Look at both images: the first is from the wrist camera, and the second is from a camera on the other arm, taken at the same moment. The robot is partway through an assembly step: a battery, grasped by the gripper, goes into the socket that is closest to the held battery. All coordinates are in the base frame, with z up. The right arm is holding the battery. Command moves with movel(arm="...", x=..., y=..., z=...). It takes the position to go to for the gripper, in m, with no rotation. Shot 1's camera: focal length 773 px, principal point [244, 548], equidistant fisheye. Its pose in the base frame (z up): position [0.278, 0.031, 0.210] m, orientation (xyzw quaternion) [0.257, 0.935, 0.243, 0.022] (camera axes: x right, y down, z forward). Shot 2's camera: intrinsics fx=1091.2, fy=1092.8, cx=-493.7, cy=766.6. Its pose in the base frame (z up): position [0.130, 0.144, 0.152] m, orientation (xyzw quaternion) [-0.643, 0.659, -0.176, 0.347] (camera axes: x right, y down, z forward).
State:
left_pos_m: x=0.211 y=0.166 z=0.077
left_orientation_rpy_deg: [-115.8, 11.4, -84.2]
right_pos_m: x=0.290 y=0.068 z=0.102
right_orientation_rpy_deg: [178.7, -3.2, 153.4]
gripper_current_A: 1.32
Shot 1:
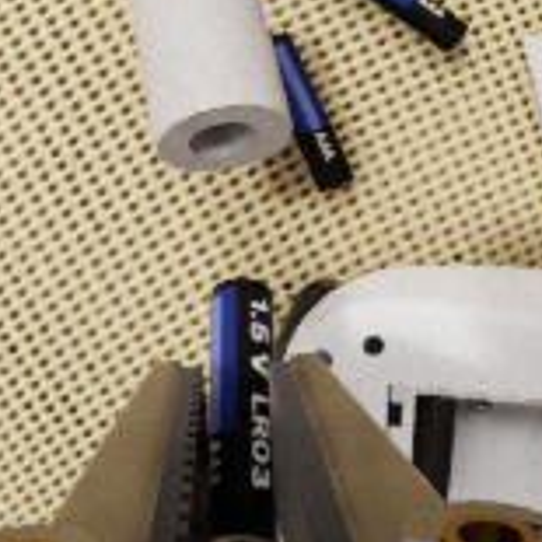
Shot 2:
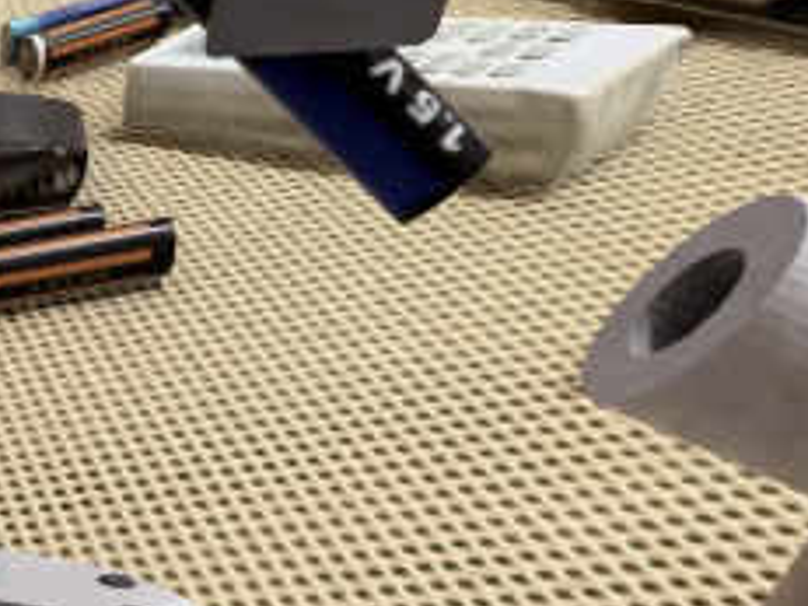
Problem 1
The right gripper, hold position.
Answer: movel(arm="right", x=0.290, y=0.068, z=0.102)
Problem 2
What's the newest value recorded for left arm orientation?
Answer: [-115.8, 11.4, -84.2]
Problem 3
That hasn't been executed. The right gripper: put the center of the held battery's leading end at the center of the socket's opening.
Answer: movel(arm="right", x=0.279, y=0.044, z=0.088)
